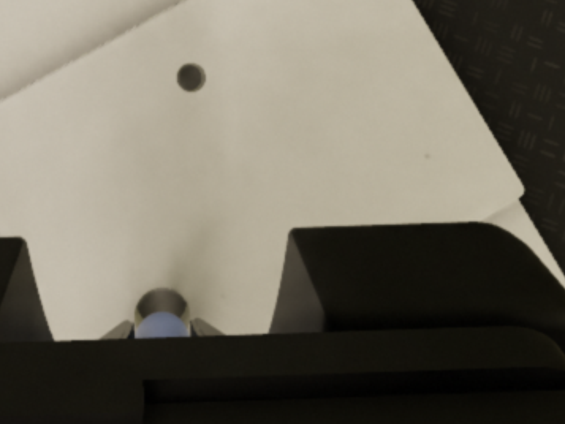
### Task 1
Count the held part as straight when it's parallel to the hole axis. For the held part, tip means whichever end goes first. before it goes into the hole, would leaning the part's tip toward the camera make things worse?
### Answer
no
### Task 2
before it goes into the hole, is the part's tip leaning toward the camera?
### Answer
no
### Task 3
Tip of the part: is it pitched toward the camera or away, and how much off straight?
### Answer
Away, 14.4°
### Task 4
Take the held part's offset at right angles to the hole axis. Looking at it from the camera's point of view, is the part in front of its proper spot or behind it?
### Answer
behind
